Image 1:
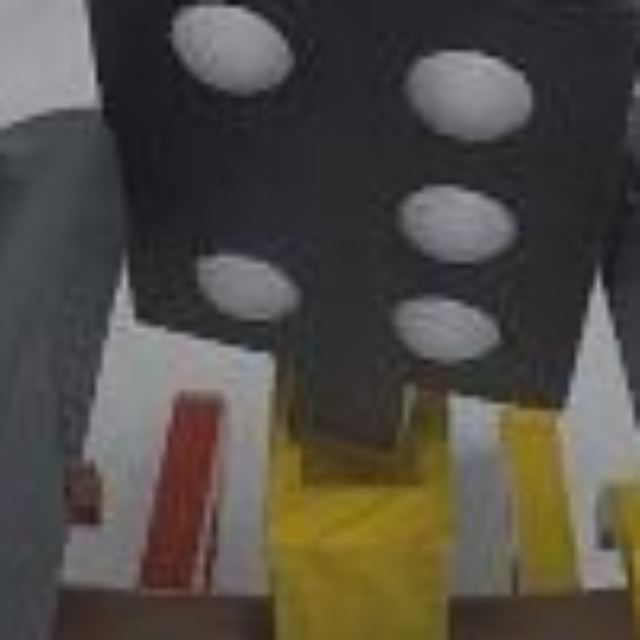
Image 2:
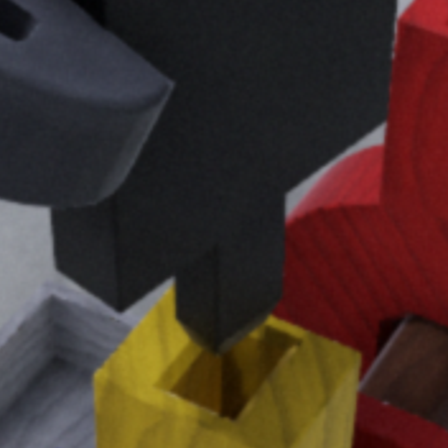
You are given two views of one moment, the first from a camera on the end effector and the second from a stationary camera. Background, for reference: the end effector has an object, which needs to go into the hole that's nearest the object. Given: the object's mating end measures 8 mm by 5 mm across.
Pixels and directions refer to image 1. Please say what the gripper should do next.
Roll the object 13.7° counterclockwise, as seen from its rear end. Then guide it straight in.

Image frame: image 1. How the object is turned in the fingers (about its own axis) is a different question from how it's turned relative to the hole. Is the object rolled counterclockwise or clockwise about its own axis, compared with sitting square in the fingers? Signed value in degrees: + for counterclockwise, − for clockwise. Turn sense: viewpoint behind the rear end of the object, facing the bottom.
-14.8
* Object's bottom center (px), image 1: [354, 430]
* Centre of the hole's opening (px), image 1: [359, 445]
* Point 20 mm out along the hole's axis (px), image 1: [355, 314]
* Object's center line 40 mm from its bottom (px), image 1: [362, 115]
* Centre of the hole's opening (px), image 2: [228, 363]
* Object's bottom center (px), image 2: [229, 331]
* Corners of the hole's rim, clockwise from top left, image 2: [221, 311], [294, 341], [236, 418], [161, 385]
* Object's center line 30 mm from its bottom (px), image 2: [230, 29]
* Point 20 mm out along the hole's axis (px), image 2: [236, 175]
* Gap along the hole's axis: 3.2 mm
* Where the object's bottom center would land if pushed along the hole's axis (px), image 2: [228, 358]
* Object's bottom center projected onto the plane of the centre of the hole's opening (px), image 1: [354, 448]
